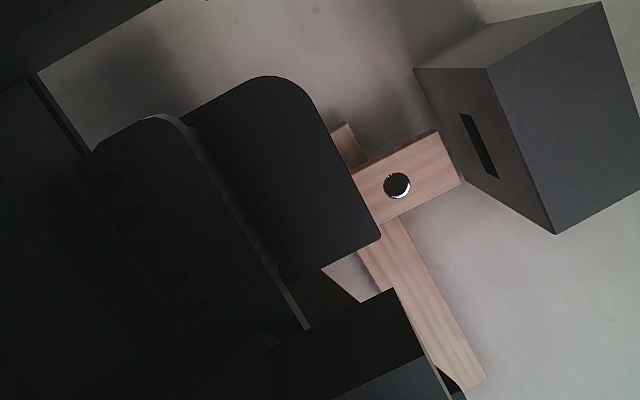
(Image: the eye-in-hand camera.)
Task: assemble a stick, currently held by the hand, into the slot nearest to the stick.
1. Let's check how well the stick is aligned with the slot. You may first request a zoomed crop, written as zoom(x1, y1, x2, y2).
zoom(350, 60, 570, 280)
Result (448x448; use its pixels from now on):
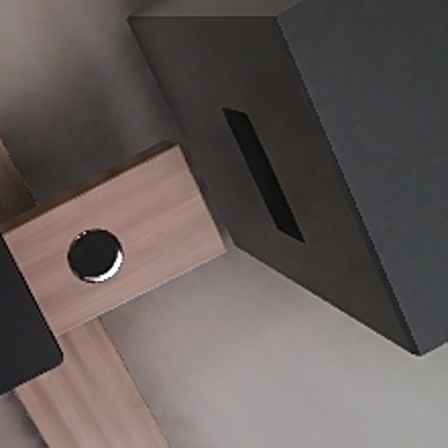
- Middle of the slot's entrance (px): (263, 175)
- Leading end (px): (197, 194)
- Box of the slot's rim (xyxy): [220, 106, 307, 244]
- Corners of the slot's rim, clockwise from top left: (220, 106), (247, 113), (307, 244), (277, 229)
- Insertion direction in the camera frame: [0.87, -0.50, -0.07]
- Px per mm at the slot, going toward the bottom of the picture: 7.7
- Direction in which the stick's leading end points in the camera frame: [0.89, -0.45, -0.10]
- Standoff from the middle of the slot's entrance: 5.6 mm
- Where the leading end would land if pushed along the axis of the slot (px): (232, 174)
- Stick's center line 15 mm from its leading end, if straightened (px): (106, 246)
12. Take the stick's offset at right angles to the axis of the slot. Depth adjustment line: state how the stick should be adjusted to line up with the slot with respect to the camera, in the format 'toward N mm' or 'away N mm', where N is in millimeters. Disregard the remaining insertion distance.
toward 12.8 mm
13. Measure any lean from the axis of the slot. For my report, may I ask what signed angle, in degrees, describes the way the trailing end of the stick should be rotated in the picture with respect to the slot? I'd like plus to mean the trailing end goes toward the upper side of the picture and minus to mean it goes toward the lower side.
-2.8°
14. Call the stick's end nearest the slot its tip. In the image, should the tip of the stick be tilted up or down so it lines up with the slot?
up
